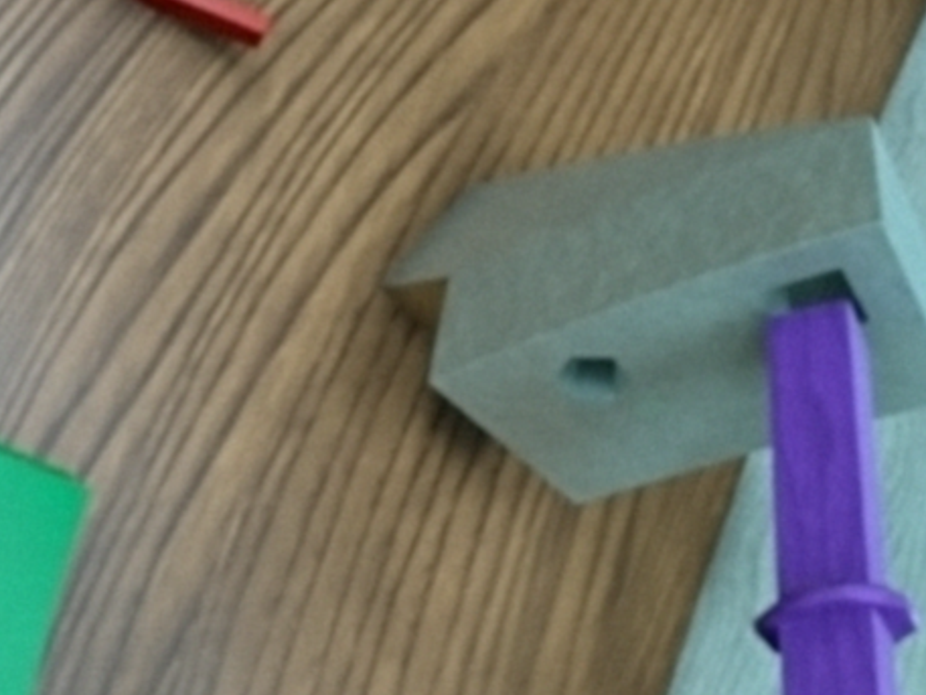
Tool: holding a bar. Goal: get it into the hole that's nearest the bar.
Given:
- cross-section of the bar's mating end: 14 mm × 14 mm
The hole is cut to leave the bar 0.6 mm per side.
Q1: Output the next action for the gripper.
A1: Roll the bar 6° counterclockwise, as seen from its rear end. Move the bar 3.6 mm toward the camera. Then push it straight in.
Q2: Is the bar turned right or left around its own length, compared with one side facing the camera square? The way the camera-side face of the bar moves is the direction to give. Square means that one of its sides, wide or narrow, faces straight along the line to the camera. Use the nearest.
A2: Left
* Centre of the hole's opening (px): [814, 307]
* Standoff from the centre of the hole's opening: 2.6 mm
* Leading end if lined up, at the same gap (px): [815, 318]
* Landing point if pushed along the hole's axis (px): [817, 320]
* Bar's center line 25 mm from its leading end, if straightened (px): [825, 450]
